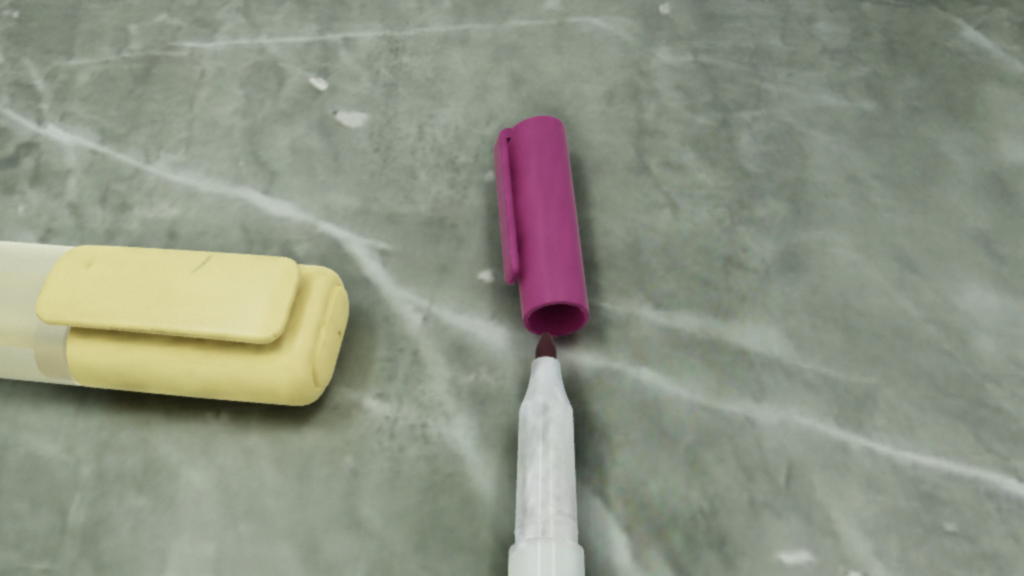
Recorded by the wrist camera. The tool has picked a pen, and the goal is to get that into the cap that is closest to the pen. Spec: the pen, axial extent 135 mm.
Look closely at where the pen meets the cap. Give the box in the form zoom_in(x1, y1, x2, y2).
zoom_in(400, 230, 680, 510)
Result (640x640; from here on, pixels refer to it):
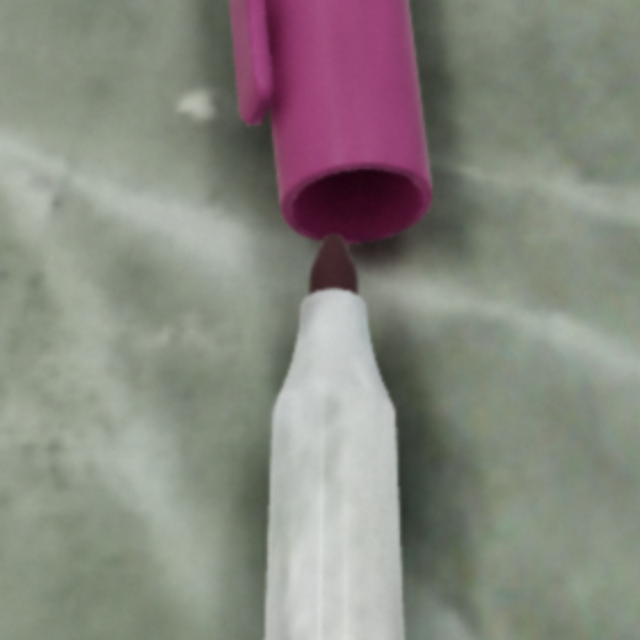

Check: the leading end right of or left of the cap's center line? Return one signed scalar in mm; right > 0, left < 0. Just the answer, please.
-2

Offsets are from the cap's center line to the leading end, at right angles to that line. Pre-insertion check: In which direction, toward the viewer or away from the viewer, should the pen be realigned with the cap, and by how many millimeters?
Away from the viewer, 4 mm

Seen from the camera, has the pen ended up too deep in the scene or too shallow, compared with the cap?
Too shallow

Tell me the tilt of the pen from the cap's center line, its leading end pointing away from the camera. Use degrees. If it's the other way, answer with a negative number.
3.8

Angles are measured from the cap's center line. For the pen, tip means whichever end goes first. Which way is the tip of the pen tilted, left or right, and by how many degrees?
Right, 5.0 degrees

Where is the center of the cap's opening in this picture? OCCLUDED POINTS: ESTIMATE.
(356, 205)

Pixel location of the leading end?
(333, 236)

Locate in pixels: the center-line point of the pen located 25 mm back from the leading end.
(334, 574)

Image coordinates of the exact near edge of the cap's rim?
(353, 169)

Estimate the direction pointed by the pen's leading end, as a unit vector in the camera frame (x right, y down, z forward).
[0.02, -0.79, 0.61]

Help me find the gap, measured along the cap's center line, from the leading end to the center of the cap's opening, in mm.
4 mm

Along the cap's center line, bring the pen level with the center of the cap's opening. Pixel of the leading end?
(327, 182)

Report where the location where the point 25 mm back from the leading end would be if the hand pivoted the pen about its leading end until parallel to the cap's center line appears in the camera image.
(371, 582)
